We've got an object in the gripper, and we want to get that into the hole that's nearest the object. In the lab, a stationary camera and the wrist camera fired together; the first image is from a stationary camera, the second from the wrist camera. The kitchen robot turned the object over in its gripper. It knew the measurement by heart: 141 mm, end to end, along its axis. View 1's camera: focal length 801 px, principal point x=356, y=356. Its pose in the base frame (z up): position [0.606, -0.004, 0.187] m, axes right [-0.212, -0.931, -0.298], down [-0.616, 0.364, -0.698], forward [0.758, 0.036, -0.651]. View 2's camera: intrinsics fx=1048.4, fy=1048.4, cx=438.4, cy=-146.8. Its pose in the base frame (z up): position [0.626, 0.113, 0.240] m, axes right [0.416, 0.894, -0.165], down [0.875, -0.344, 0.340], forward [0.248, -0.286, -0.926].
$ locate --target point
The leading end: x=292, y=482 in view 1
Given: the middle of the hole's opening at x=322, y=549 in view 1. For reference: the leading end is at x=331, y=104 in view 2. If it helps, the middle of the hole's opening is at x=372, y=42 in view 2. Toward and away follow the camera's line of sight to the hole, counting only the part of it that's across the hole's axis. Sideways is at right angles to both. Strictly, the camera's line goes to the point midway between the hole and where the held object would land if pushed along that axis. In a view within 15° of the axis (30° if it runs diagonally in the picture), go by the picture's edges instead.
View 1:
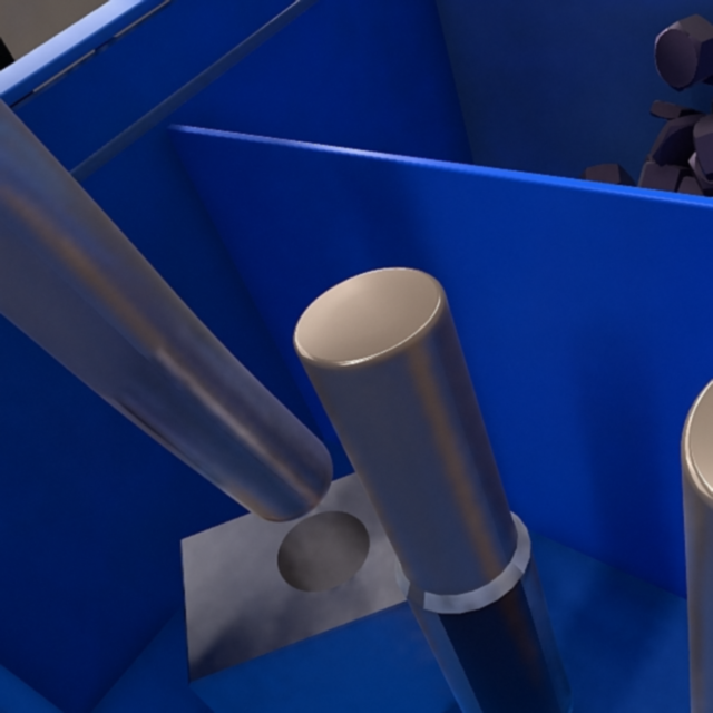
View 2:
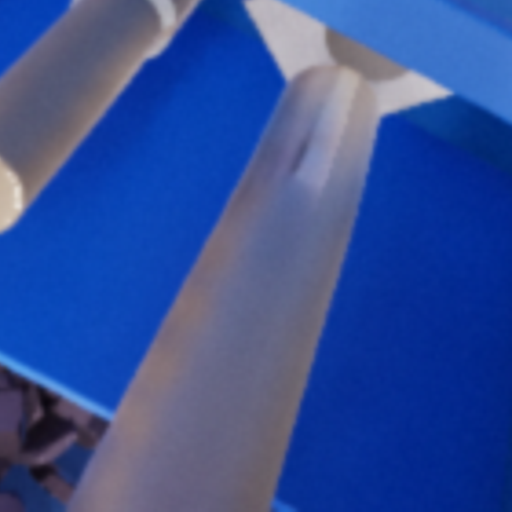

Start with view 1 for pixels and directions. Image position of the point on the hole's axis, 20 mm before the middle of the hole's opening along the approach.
x=289, y=493
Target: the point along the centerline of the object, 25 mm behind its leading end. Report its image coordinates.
x=221, y=415
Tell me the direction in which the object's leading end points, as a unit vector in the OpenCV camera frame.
[0.42, 0.56, 0.72]
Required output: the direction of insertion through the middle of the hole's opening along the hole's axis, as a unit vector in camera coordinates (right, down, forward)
[0.30, 0.70, 0.65]
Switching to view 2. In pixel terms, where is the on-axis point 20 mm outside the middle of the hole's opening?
x=349, y=95
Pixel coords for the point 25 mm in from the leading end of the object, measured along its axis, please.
x=306, y=167
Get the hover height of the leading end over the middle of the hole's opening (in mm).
24
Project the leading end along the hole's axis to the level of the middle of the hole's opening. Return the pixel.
x=361, y=40
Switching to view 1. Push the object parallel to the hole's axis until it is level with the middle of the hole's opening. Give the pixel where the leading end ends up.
x=333, y=551
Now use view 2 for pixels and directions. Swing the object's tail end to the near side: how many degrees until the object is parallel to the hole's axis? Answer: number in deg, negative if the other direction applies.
-11
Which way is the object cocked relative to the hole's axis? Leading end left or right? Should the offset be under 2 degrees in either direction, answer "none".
none
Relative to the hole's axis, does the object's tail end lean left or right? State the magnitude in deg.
1 degree right
